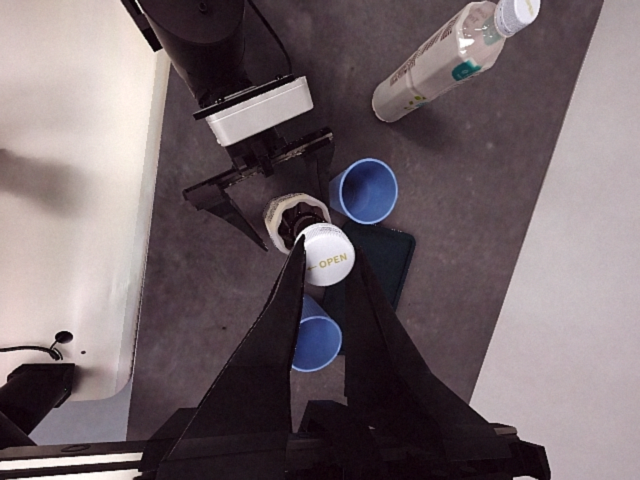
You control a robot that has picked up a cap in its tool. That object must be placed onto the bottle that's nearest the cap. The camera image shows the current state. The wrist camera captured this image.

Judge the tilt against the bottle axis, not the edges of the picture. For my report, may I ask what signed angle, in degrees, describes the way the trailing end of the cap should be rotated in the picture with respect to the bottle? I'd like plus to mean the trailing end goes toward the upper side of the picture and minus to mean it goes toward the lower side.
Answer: +14°
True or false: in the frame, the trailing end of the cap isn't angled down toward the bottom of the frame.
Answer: False
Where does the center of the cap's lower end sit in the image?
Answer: (320, 248)
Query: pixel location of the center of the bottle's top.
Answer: (312, 233)
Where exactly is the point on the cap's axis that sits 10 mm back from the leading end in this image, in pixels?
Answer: (324, 257)
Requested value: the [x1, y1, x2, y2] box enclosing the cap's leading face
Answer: [293, 222, 347, 271]
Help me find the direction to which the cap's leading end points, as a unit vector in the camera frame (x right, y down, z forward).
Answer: [-0.18, -0.41, 0.89]
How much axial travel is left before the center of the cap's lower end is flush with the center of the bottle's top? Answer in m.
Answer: Can't tell exactly from this far: probably 0.0370 to 0.0550 m. A closer look would settle it.
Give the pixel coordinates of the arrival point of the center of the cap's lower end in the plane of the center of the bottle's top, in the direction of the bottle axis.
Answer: (302, 234)
